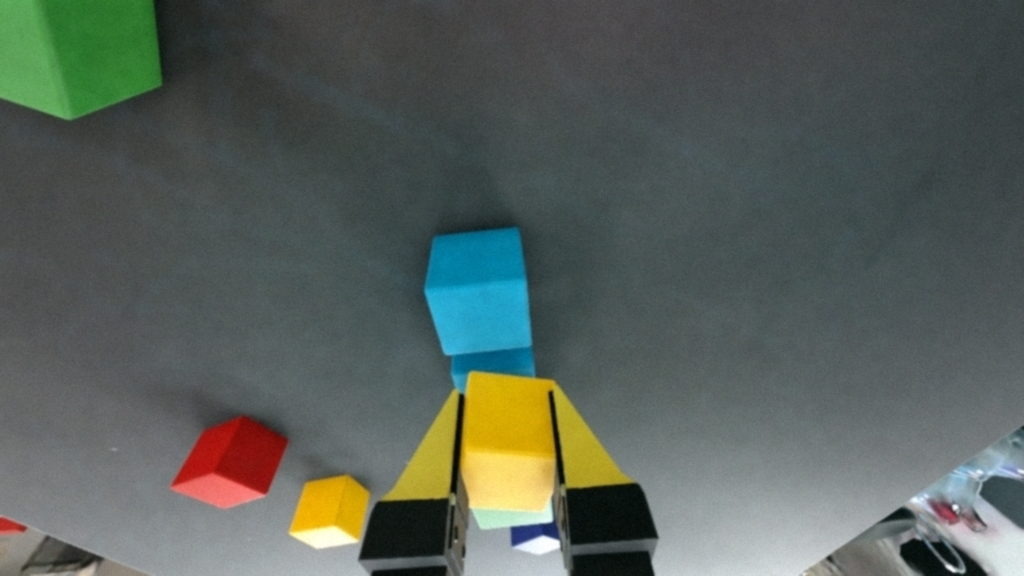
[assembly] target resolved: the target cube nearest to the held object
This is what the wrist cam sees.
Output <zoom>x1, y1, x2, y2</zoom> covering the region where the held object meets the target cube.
<zoom>400, 340, 610, 550</zoom>
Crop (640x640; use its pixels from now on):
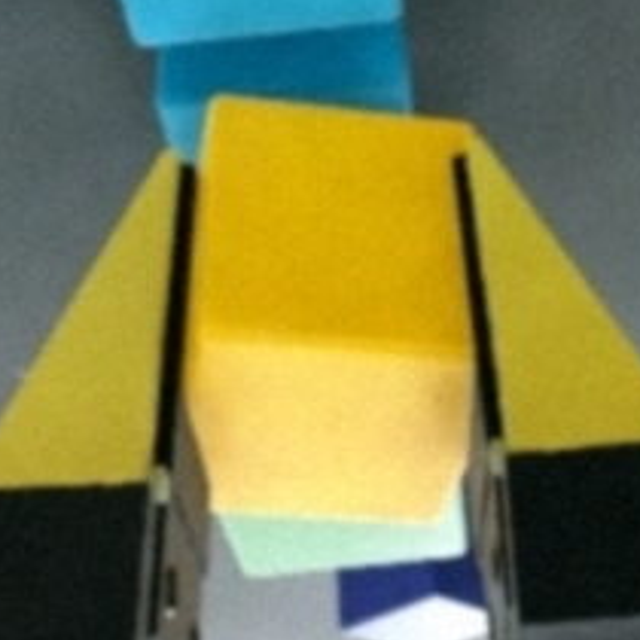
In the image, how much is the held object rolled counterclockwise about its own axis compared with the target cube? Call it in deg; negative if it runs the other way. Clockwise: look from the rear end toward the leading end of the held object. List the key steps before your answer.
Across its leading end, its midline runs from [194, 182] to [442, 207]
Matched to the target cube, that would run from [194, 208] to [446, 182]
So it's rolled about 17° clockwise
Final answer: -17
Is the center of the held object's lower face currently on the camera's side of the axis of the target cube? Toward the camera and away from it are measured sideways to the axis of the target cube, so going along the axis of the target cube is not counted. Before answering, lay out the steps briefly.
Leading end at [320, 195], target cube at [296, 164]
Gap along the axis ≈ 7.3 mm
Pushed straight on, it lands at [317, 143]
Its miss has a component of 19.6 px towards the camera
Scale that way ≈ 4.73 px/mm
Offset = 19.6 / 4.73 = 4.1 mm
Final answer: Yes
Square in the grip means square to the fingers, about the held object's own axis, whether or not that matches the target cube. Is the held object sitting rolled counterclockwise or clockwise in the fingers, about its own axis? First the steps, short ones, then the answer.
Across its leading end, its midline runs from [194, 182] to [442, 207]
Square in the fingers, that would run from [194, 206] to [446, 184]
So it's rolled about 16° clockwise
Final answer: Clockwise
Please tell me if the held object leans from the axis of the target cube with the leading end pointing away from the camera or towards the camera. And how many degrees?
Away, 8°
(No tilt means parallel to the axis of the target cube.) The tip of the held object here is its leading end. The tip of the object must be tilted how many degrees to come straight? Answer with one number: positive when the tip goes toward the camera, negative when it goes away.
+8°
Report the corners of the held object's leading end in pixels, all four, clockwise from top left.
[212, 89], [475, 119], [413, 286], [177, 264]
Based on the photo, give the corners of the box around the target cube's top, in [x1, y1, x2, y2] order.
[152, 76, 421, 240]
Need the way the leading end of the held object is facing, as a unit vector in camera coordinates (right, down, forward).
[-0.05, -0.54, 0.84]
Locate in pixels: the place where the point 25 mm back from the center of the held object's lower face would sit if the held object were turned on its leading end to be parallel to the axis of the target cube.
[331, 410]
